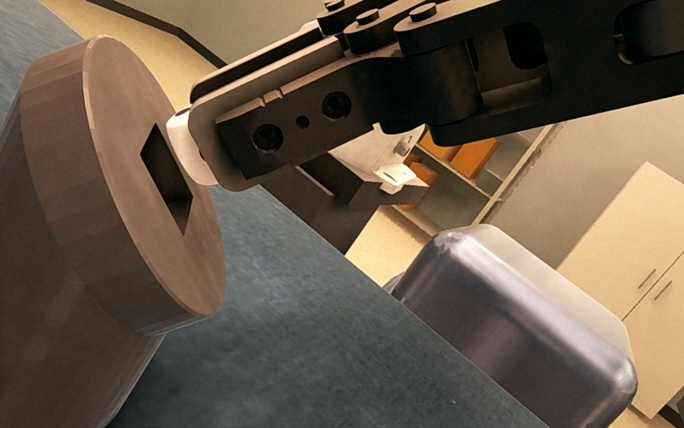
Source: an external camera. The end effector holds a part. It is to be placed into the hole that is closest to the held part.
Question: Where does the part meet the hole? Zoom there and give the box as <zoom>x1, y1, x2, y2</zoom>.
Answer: <zoom>40, 0, 310, 270</zoom>
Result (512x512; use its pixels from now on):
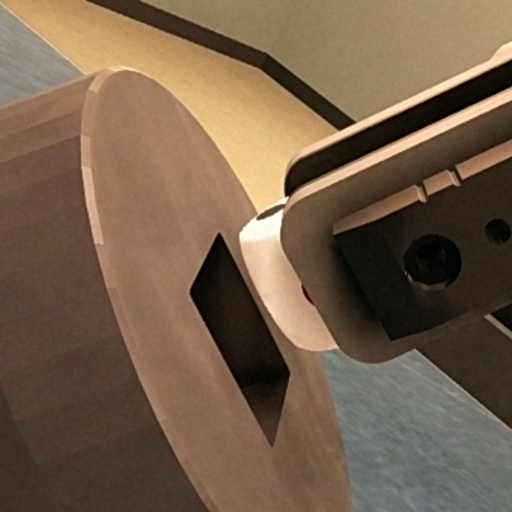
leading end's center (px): (270, 290)
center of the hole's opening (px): (245, 336)
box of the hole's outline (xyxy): [188, 230, 290, 450]
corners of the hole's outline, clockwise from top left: (219, 230), (290, 372), (272, 450), (188, 292)
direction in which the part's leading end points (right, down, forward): [-0.90, 0.43, -0.01]
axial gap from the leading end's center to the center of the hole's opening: 5 mm
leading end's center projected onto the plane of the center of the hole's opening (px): (234, 303)

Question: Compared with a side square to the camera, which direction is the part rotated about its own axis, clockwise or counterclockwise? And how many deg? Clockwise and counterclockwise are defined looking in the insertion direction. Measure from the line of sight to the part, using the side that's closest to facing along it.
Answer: counterclockwise, 16°

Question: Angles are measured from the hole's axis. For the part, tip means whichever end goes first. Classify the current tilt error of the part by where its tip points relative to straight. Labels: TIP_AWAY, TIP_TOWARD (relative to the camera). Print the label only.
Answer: TIP_TOWARD

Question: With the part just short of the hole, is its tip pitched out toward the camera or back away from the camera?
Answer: Out toward the camera

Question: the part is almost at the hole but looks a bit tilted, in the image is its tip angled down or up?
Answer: its tip is angled down.

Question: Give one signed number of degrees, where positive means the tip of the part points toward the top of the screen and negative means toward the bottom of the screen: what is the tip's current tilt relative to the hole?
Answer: -6

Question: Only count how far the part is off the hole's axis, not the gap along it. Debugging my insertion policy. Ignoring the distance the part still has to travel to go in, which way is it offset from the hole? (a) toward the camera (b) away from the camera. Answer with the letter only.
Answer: b

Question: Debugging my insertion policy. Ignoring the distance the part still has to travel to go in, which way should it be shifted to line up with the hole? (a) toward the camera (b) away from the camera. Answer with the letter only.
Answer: a
